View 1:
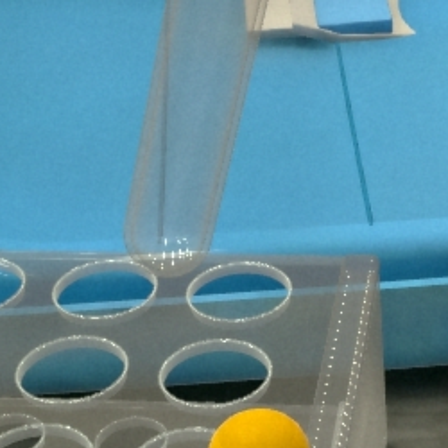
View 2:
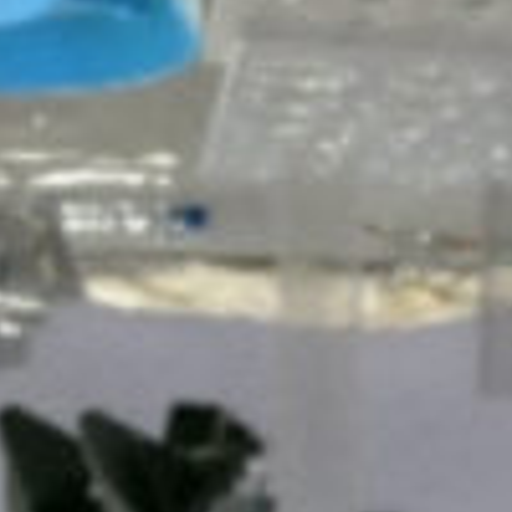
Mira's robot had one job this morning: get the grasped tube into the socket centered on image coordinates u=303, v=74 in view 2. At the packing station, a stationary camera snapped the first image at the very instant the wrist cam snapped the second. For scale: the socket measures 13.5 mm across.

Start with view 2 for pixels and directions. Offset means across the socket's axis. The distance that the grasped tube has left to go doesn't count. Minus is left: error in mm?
2.8 mm
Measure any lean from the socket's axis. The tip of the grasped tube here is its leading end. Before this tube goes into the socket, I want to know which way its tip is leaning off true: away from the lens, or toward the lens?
Away from the lens
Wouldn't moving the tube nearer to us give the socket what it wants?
Yes
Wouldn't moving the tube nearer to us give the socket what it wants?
Yes
